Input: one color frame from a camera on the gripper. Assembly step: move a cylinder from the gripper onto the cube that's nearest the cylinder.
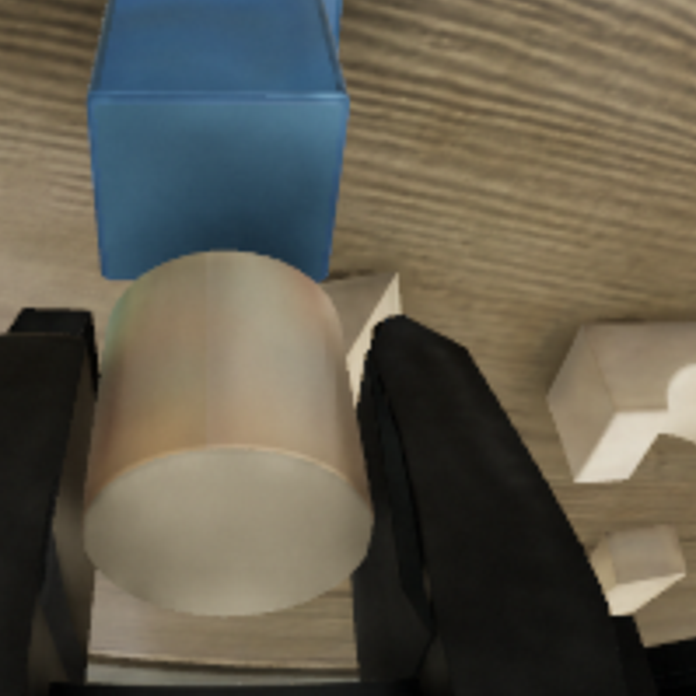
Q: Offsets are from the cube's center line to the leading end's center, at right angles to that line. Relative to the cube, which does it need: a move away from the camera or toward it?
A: toward

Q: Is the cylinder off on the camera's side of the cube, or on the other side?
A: the other side

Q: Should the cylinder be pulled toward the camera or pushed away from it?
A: pulled

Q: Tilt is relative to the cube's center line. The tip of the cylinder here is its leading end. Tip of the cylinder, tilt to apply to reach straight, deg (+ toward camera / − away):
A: 6°

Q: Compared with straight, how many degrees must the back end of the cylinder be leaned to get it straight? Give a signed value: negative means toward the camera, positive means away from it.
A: +6°
